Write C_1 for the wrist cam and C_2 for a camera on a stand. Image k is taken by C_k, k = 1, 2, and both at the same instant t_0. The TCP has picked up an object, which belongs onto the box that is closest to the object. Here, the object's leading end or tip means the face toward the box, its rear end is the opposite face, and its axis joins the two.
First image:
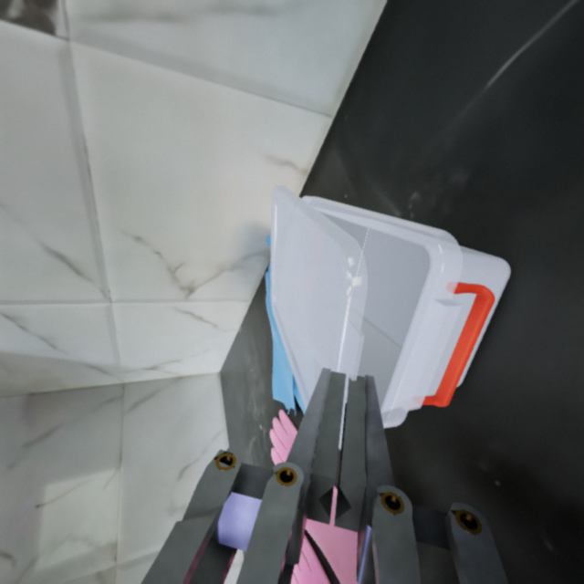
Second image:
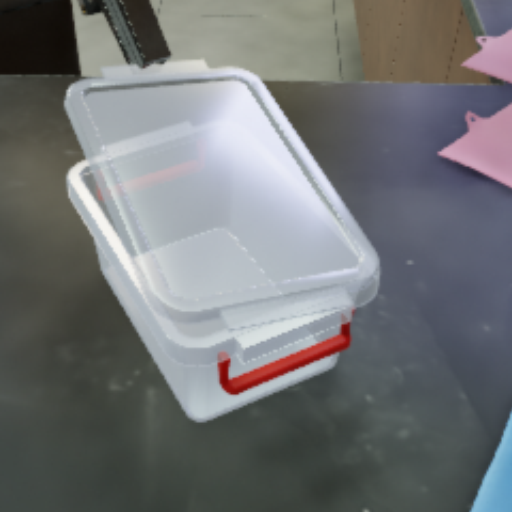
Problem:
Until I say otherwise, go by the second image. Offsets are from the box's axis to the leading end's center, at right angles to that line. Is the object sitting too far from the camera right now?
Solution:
Yes

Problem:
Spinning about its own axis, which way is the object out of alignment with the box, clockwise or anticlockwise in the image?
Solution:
It's out clockwise.

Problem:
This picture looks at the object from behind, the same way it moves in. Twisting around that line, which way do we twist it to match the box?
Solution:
Counterclockwise.

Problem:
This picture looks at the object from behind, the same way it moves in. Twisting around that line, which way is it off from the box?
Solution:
Clockwise.

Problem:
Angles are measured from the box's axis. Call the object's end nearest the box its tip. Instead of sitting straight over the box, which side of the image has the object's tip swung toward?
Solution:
Left

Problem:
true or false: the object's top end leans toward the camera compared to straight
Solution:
true

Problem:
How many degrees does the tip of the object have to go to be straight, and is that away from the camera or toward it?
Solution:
4.9°, toward the camera
